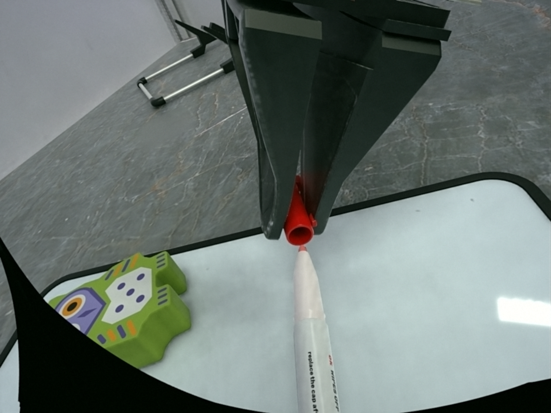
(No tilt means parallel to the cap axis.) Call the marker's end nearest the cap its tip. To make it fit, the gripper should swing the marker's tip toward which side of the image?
Left
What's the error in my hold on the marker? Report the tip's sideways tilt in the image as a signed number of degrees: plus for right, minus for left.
9°
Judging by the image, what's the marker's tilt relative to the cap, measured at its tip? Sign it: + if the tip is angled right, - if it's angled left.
9°
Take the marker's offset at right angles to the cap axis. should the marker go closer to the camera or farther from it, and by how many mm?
farther from the camera, 2.0 mm
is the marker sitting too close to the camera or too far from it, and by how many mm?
too close to the camera, 2.0 mm
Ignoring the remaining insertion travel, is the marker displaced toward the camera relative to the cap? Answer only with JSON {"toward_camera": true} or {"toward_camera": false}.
{"toward_camera": true}
